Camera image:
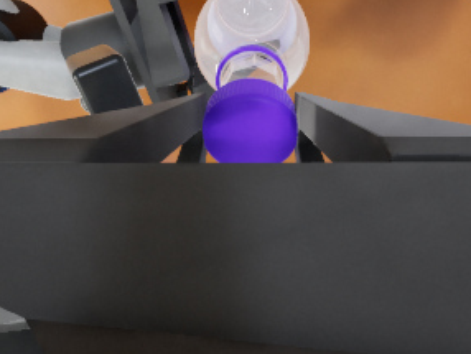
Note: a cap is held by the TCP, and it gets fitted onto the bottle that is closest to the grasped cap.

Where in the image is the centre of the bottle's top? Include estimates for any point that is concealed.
(251, 92)
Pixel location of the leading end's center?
(250, 116)
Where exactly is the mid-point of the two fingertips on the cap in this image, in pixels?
(250, 110)
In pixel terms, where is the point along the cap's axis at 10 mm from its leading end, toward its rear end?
(250, 135)
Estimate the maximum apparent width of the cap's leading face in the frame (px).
90 px
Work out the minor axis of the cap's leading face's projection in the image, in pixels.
72 px
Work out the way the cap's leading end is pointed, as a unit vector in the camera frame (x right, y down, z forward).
[0.01, -0.55, 0.83]
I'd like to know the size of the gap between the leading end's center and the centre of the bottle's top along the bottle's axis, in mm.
19.8 mm
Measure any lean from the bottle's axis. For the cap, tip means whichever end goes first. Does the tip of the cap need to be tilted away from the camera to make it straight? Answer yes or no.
yes
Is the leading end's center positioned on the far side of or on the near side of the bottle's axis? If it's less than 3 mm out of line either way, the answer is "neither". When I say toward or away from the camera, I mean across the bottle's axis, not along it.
neither
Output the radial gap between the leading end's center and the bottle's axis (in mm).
0.7 mm
